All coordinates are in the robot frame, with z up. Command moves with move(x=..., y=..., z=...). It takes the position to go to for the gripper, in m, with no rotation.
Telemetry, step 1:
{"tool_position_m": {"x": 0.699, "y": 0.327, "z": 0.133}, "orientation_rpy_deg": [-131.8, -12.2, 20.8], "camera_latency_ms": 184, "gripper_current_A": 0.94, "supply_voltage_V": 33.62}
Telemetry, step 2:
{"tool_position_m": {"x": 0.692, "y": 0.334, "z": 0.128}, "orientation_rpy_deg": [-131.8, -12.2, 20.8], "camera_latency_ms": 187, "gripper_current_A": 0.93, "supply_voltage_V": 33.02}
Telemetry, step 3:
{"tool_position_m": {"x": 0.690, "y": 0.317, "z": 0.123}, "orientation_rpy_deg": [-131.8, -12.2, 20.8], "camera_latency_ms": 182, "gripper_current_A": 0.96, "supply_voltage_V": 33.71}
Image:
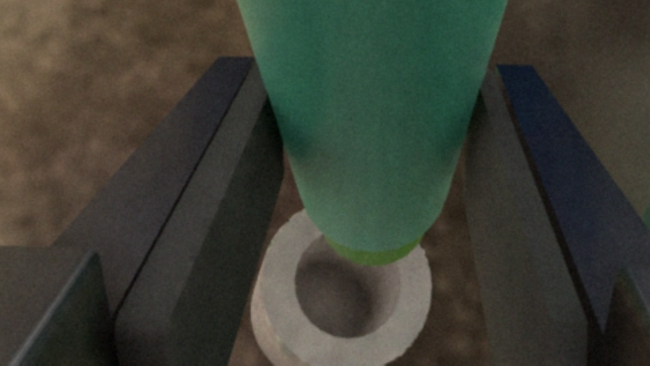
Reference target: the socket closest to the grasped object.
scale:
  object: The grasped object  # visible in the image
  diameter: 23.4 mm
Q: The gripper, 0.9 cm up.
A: move(x=0.690, y=0.317, z=0.132)

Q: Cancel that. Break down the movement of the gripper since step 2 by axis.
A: {"x": -0.002, "y": -0.017, "z": -0.005}
